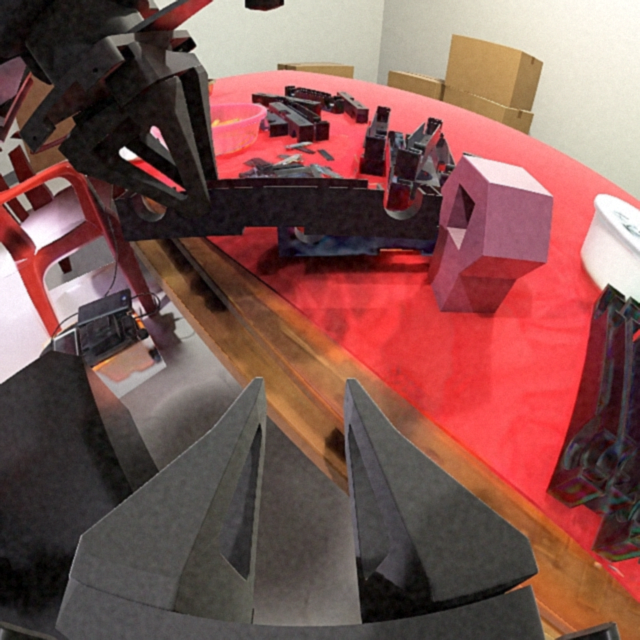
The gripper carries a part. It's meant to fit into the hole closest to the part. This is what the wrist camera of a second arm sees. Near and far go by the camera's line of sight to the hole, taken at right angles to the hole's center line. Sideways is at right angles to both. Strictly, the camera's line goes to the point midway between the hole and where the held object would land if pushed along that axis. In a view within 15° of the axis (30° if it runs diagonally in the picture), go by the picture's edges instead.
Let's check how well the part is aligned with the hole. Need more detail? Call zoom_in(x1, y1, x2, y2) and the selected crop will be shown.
zoom_in(240, 80, 480, 320)
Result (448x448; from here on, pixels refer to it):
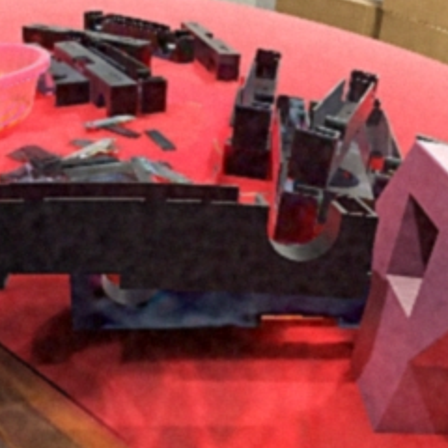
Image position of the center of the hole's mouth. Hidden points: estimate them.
(410, 254)
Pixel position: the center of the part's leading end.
(359, 247)
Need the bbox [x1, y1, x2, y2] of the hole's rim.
[385, 192, 439, 318]
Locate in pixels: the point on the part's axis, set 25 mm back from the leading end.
(287, 240)
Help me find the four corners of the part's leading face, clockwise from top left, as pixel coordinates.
(356, 196), (379, 217), (361, 299), (342, 273)
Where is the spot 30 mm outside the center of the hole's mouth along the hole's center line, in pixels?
(323, 245)
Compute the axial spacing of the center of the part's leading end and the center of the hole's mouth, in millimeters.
14.3
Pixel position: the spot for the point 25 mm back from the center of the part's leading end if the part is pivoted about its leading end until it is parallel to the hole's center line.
(287, 240)
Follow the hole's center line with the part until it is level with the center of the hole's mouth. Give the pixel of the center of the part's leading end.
(398, 251)
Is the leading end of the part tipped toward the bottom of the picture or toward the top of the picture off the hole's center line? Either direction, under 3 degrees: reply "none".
none
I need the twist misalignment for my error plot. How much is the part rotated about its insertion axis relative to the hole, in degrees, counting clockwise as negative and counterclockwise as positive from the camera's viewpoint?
9°
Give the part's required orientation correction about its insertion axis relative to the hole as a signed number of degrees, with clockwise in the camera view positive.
9°
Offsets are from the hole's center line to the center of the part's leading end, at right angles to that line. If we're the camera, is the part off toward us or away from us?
away from us
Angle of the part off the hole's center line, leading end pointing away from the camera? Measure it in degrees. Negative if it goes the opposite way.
1
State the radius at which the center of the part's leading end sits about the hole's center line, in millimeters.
9.3
